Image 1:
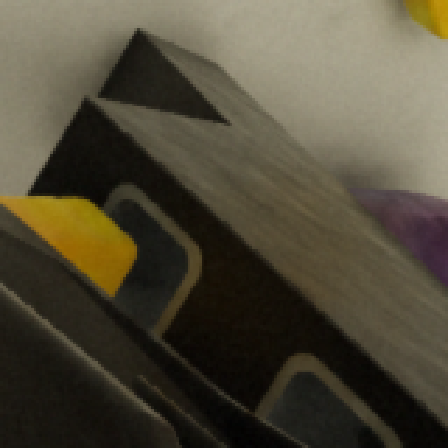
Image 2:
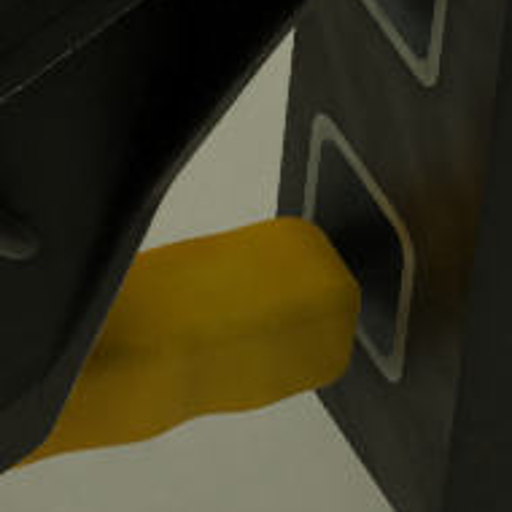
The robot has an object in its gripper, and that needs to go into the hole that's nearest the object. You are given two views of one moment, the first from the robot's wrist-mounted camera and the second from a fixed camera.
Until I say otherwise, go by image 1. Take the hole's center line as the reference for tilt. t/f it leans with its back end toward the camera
true
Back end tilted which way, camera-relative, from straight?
Toward the camera.
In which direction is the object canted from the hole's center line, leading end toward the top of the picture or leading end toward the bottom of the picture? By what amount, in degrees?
2.3° up
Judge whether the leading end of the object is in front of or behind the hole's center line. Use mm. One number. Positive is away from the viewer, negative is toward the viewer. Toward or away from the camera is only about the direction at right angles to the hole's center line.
4
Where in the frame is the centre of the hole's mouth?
(132, 268)
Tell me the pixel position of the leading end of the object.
(101, 255)
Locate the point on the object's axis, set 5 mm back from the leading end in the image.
(83, 255)
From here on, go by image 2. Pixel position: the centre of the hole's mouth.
(356, 247)
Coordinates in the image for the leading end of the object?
(337, 295)
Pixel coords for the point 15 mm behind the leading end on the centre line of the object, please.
(181, 333)
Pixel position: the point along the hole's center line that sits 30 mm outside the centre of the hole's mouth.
(41, 345)
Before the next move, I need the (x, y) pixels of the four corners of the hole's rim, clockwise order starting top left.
(322, 124), (406, 243), (390, 370), (309, 250)
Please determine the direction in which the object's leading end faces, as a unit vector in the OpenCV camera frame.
[0.89, -0.21, 0.41]
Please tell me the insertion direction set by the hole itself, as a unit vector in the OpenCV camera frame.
[0.89, -0.27, 0.36]
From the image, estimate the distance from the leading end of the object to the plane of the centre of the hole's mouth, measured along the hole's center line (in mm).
2
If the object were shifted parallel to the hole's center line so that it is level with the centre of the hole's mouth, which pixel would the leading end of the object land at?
(358, 288)
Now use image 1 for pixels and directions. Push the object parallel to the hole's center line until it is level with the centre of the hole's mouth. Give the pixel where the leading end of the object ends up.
(110, 255)
